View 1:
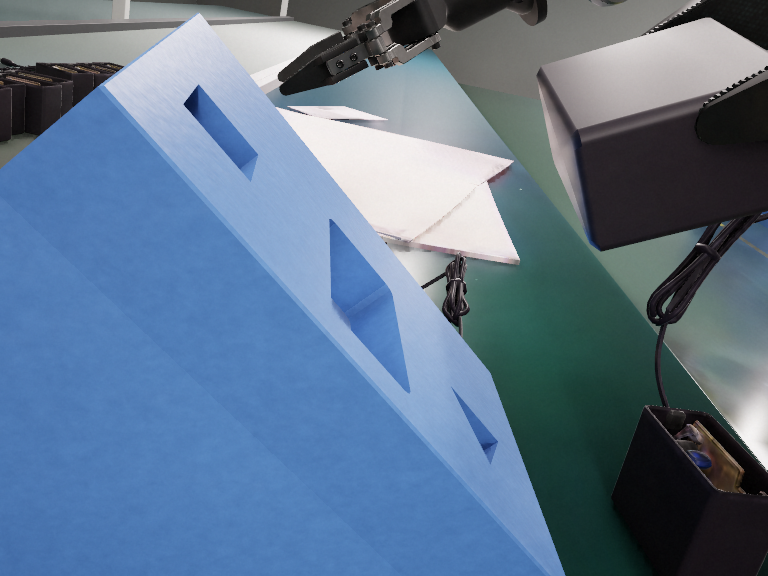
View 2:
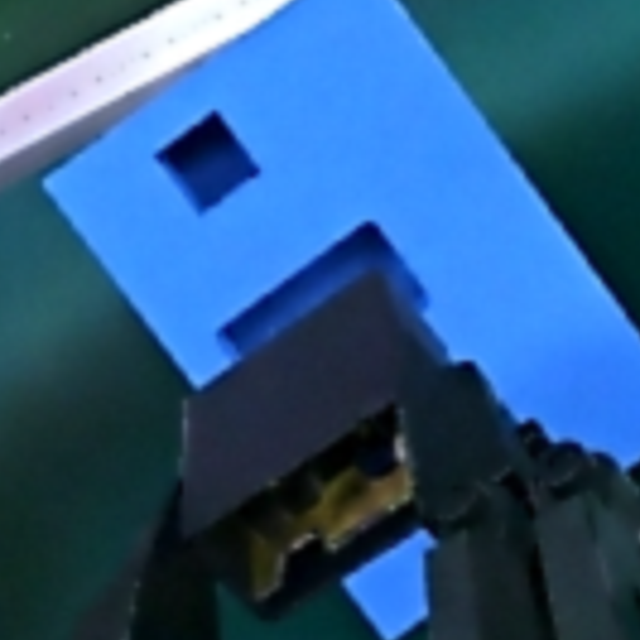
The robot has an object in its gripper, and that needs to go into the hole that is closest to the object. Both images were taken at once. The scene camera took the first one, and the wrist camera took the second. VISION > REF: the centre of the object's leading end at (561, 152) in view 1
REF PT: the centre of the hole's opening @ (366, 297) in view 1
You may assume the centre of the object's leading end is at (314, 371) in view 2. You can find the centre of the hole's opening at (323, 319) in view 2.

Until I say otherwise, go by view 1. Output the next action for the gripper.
Tilt the object's rear end 20 degrees toward the top of the picture, pivoting on its leading end. Move the object 2.0 mm toward the bottom of the picture and 2.4 mm away from the viewer. Then push it straight in.
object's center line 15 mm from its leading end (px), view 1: (631, 133)
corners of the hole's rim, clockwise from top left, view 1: (329, 215), (391, 290), (411, 398), (331, 308)
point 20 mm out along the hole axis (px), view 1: (436, 249)
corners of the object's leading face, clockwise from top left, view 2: (178, 397), (376, 259), (449, 346), (257, 475)
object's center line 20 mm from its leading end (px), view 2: (325, 435)
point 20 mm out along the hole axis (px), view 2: (324, 337)
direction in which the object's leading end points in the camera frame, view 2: [-0.11, -0.37, 0.92]
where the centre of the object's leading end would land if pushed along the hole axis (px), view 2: (312, 313)
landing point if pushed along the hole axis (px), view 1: (359, 292)

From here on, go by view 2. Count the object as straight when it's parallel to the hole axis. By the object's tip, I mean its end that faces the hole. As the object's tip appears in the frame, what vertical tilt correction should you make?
Tip tilted down

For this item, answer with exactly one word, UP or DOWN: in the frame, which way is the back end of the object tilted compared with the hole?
DOWN
